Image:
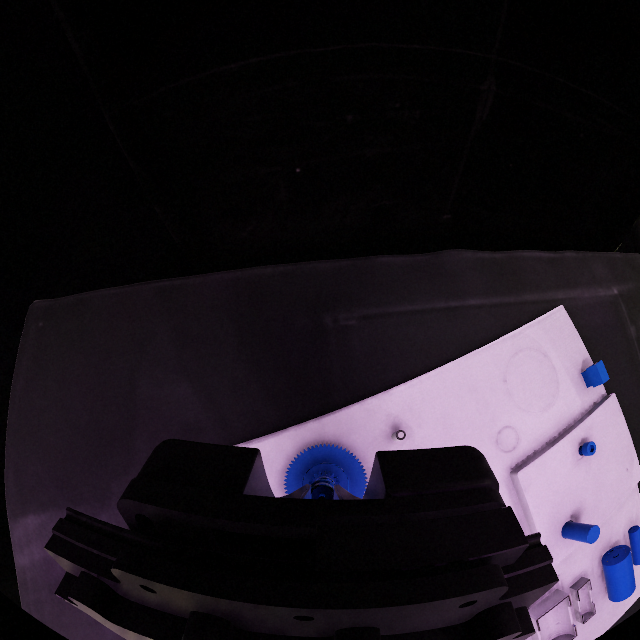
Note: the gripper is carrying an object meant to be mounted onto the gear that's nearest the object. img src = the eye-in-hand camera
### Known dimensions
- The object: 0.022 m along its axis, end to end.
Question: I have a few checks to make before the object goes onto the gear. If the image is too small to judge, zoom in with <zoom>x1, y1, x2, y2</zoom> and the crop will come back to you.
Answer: <zoom>280, 430, 380, 530</zoom>
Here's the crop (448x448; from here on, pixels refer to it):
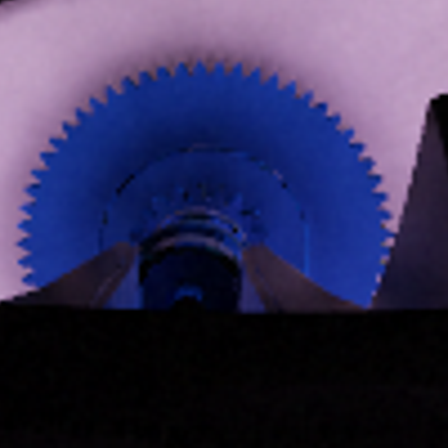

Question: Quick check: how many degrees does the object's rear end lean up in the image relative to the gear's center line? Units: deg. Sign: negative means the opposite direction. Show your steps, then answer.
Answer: Leading end at [191, 275]
20 mm back along its center line: [188, 308]
If it were straight, that would be at [186, 295]
The difference has a component of 12.9 px down in the image
At about 8.82 px/mm, that's 12.9 / 8.82 = 1.5 mm
Its rear end leans asin(1.5 / 20) = 4° that way, so its leading end points up in the image
Final answer: -4

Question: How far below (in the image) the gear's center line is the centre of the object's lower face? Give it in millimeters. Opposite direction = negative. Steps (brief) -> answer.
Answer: Leading end at [191, 275], gear at [196, 263]
Gap along the axis ≈ 32.2 mm
Pushed straight on, it lands at [197, 249]
Its miss has a component of 13.7 px up in the image
Scale that way ≈ 6.68 px/mm
Offset = 13.7 / 6.68 = 2.1 mm
Final answer: -2.1
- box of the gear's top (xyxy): [143, 212, 249, 314]
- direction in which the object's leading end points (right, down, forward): [0.03, 0.34, 0.94]
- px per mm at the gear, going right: 7.0
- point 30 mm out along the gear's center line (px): [190, 289]
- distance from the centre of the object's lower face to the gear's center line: 2.1 mm
